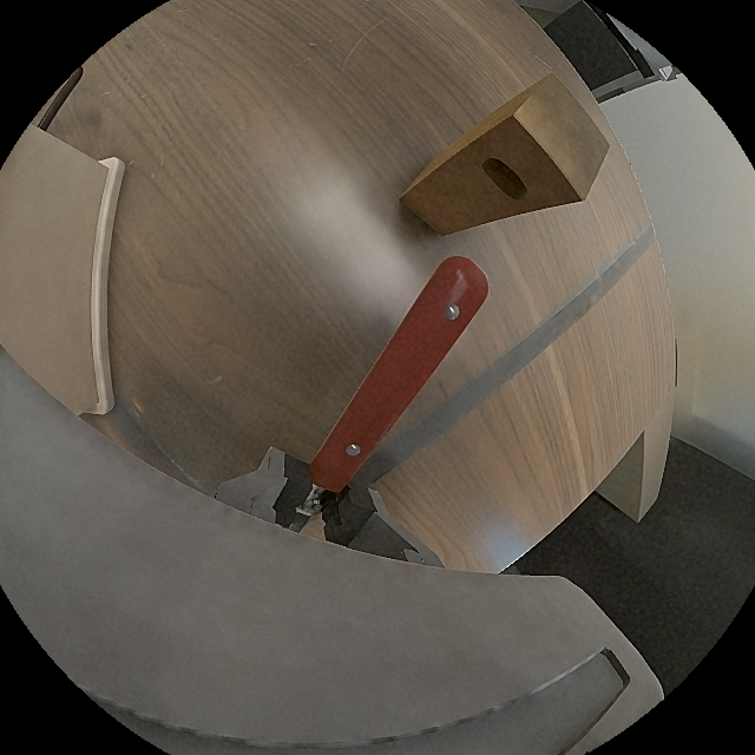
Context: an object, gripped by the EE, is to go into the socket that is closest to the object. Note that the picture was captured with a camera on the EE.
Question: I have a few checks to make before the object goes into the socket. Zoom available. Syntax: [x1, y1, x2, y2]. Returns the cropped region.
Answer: [290, 90, 690, 490]
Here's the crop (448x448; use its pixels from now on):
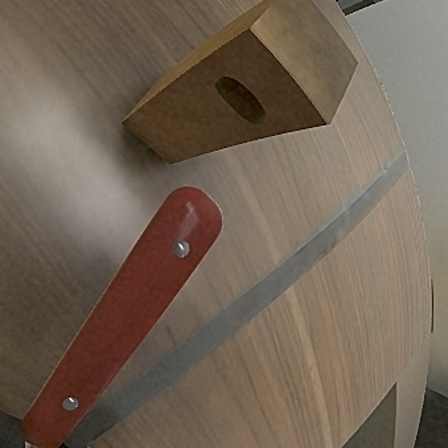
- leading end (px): [206, 196]
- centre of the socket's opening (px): [241, 100]
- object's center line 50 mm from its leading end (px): [100, 351]
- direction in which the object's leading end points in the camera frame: [0.56, -0.82, -0.17]
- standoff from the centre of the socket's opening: 0.0335 m
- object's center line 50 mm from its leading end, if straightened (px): [97, 352]
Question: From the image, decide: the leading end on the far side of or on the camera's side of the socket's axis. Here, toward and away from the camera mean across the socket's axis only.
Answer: far side
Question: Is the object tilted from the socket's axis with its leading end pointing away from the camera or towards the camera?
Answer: towards
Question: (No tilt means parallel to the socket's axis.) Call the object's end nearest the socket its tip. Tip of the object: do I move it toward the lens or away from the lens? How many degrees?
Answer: Away from the lens, 4.0°
